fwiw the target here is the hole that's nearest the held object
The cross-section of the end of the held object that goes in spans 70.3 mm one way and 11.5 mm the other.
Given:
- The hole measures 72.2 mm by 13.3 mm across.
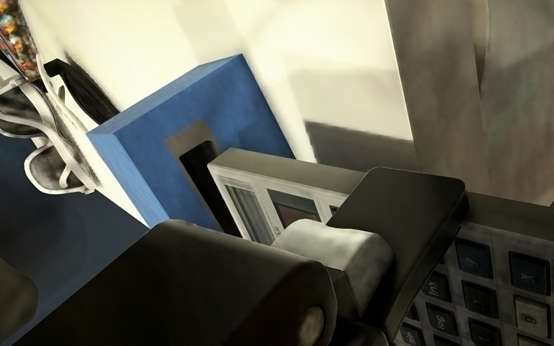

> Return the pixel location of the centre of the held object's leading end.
(256, 235)

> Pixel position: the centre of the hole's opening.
(243, 230)

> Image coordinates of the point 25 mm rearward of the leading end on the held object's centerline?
(313, 254)

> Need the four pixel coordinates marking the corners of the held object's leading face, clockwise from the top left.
(205, 164), (229, 143), (296, 289), (279, 311)

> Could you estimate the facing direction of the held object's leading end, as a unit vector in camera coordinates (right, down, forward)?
[-0.73, -0.16, 0.67]

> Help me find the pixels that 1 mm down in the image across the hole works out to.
2.8

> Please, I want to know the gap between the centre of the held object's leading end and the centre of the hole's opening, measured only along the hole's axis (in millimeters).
9.6

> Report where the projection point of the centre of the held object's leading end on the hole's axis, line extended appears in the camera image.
(257, 234)

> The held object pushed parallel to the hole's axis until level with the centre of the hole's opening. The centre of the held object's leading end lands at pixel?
(243, 230)

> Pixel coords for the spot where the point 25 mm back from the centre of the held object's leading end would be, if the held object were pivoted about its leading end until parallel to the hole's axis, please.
(299, 249)

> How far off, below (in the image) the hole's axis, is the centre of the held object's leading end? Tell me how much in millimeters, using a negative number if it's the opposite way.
0.3

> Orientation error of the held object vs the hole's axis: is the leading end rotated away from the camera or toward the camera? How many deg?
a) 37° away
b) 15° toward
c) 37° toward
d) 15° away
b

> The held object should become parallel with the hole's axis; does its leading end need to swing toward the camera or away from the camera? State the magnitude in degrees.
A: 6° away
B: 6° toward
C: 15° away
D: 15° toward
C

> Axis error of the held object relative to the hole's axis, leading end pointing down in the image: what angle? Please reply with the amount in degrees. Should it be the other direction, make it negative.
-1

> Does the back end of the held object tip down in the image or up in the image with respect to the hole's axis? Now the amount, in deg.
1° down

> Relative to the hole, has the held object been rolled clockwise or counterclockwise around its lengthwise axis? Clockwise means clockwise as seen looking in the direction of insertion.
Counterclockwise

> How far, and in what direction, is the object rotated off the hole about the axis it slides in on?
2 degrees counterclockwise
